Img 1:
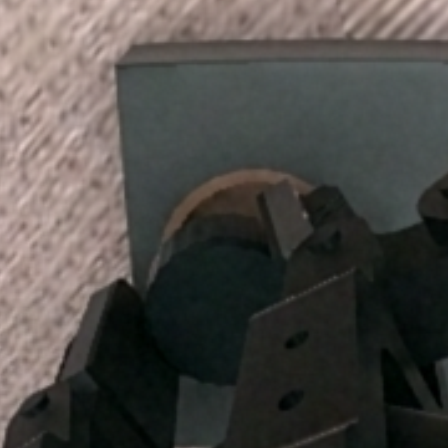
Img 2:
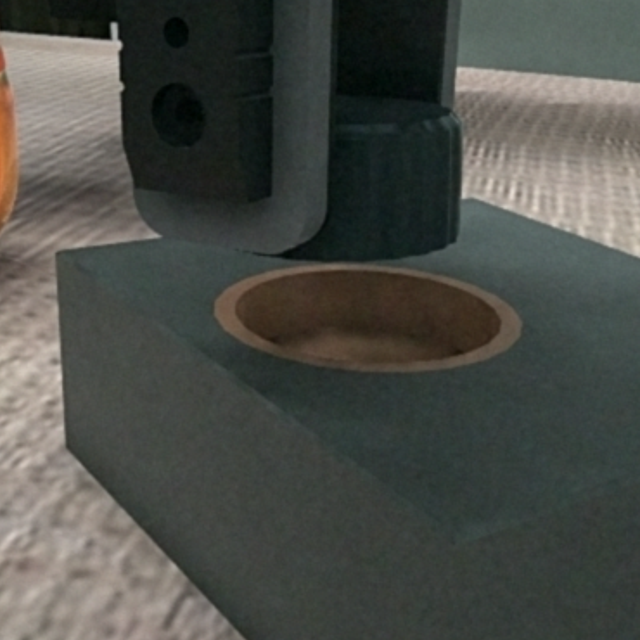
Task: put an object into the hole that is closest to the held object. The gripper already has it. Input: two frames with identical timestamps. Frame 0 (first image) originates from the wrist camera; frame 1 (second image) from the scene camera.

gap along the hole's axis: 12.0 mm
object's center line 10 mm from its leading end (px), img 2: (336, 151)
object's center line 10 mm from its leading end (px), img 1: (227, 307)
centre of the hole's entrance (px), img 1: (255, 261)
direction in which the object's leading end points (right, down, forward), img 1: [0.00, -0.36, 0.93]
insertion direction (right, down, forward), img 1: [-0.01, -0.42, 0.91]
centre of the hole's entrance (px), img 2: (368, 311)
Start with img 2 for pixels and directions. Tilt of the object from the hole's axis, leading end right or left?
right
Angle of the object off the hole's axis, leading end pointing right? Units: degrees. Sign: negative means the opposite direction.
+2
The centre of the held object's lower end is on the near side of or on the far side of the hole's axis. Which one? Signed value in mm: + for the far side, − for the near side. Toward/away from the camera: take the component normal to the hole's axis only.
-3.8
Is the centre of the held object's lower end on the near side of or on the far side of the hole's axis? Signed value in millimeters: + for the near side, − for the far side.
+3.8
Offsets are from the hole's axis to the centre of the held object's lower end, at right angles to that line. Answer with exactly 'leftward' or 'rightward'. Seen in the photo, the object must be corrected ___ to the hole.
rightward
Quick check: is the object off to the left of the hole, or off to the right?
It's off to the left.
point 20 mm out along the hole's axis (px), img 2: (378, 163)
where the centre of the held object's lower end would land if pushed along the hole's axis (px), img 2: (330, 319)
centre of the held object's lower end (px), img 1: (227, 287)
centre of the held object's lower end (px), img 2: (335, 230)
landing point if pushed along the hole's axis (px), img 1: (226, 263)
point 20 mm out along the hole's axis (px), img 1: (260, 304)
